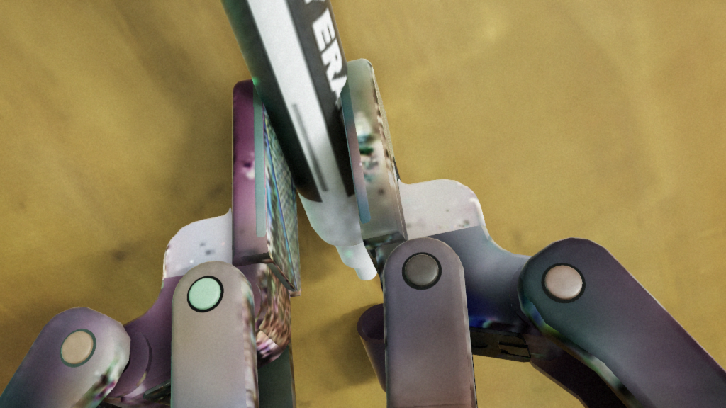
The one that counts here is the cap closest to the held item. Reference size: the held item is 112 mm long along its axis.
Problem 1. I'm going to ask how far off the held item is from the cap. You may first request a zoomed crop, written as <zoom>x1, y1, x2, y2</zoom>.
<zoom>230, 158, 480, 408</zoom>
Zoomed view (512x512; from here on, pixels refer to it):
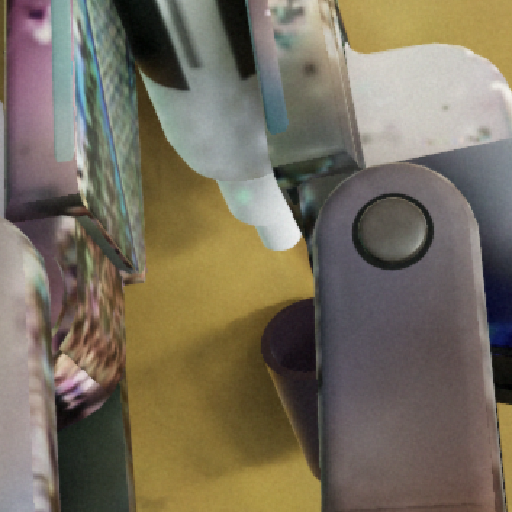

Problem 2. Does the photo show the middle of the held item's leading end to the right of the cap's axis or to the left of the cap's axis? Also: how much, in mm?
0.3 mm right

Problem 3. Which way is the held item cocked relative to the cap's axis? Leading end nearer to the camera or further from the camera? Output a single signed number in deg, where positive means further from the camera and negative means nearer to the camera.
9

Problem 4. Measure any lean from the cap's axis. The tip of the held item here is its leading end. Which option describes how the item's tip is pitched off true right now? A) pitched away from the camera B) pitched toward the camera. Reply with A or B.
A

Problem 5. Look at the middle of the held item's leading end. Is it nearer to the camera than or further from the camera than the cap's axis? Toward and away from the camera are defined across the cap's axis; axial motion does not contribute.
Nearer
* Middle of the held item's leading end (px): [281, 234]
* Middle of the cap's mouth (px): [312, 337]
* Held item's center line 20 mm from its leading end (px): [245, 128]
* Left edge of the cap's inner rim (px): [270, 350]
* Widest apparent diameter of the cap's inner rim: 87 px
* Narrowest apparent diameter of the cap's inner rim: 65 px
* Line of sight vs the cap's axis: 42 degrees
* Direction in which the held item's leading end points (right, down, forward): [0.20, 0.67, 0.72]
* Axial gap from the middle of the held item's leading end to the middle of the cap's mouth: 23.1 mm
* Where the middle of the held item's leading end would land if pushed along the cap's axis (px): [320, 356]
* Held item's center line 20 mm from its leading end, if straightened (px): [240, 110]
